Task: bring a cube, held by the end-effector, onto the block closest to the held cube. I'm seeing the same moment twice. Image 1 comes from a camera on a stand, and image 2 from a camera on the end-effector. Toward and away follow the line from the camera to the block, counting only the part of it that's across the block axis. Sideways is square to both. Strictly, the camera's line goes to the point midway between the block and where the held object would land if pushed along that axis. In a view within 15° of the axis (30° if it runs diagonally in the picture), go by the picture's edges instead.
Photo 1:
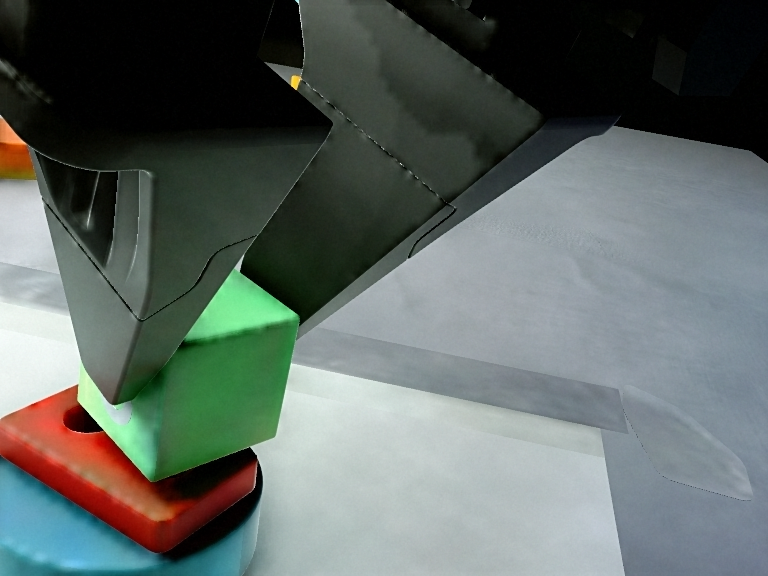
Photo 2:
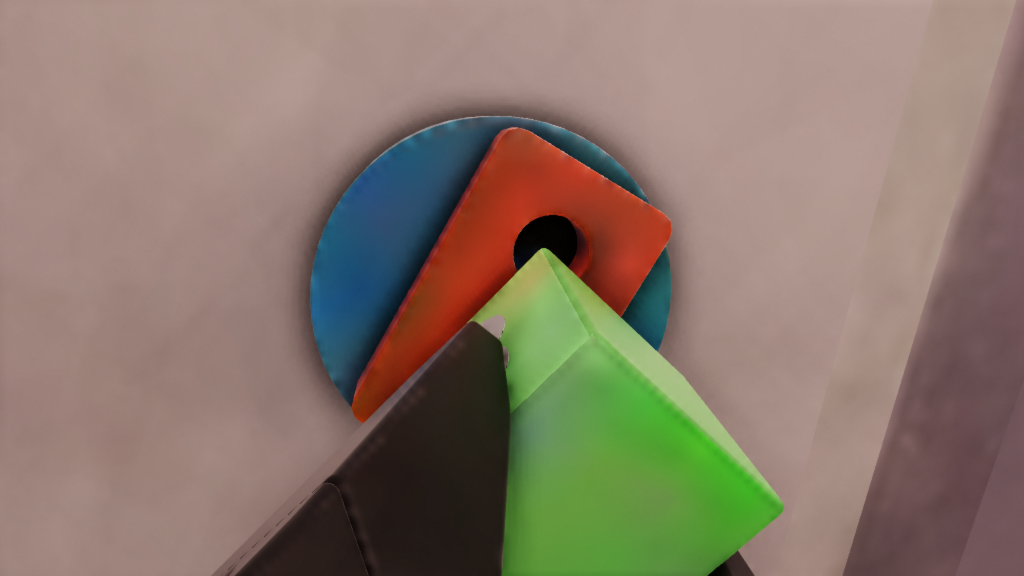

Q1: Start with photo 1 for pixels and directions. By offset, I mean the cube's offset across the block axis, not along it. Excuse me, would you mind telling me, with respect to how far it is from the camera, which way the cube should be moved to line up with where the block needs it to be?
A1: Nearer the camera

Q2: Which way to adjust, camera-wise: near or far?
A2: Near.

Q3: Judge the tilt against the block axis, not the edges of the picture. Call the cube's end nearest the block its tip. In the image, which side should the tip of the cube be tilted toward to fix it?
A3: Right

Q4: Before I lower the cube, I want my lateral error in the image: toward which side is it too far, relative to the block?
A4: The right.

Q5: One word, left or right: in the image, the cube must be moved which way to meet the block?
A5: left

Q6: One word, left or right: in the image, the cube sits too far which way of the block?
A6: right

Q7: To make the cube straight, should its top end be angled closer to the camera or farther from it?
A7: It should be angled farther from the camera.

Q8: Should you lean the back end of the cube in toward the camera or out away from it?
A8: away

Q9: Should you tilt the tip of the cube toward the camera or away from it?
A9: toward

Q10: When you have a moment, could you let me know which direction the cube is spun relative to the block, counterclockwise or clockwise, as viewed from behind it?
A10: Clockwise

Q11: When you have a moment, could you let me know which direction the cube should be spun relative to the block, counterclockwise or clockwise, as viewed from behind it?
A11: Counterclockwise

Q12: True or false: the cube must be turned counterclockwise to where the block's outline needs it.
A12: True

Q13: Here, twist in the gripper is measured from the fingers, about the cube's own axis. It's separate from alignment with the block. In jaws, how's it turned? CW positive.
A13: +2°

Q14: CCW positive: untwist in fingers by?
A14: +2°

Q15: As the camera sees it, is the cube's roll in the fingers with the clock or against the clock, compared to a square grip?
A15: with the clock
